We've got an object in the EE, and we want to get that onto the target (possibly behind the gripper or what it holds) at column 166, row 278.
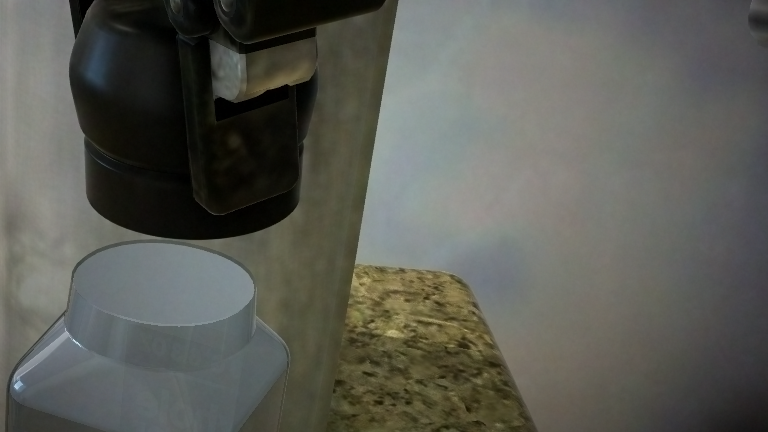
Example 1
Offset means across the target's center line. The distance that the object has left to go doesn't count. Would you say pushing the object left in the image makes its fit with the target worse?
No

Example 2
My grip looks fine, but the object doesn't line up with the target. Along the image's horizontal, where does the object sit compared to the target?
To the right of it.

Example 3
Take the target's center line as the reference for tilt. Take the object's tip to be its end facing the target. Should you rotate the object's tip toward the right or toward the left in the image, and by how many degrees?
Toward the left, 4°

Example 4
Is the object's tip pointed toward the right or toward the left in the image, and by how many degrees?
Toward the right, 4°

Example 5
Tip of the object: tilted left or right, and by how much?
Right by 4°

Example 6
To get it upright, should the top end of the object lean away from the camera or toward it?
away

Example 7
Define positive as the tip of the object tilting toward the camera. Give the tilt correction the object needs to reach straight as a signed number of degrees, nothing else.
3
